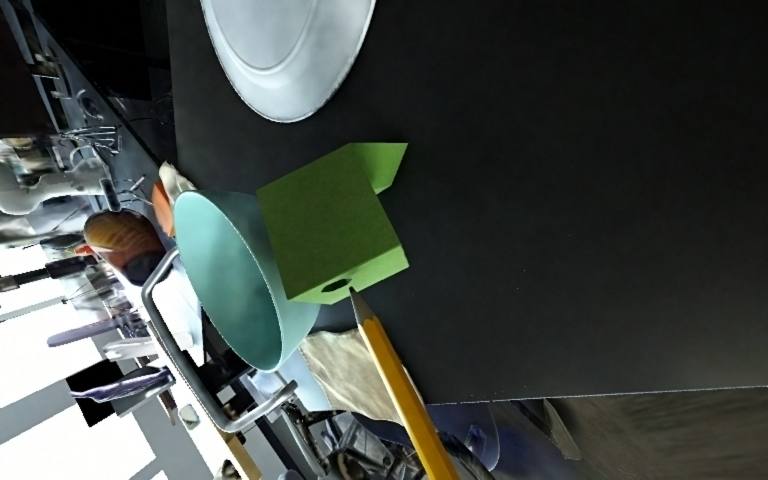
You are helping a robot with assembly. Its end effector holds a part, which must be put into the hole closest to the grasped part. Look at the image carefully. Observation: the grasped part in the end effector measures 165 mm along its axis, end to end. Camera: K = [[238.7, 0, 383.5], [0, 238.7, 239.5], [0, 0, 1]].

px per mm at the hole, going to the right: 2.5
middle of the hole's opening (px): (336,285)
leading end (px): (350,287)
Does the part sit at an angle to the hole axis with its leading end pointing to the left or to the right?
left
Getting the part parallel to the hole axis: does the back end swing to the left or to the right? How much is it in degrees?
left, 4.6°
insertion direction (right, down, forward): [-0.41, -0.85, 0.34]
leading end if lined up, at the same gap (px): (340,295)
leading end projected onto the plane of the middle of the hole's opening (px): (346,276)
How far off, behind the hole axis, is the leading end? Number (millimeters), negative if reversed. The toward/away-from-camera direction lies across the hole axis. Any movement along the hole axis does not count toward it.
-6.9
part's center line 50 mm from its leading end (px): (418,426)
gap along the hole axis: 4.3 mm
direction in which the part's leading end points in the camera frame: [-0.48, -0.81, 0.34]
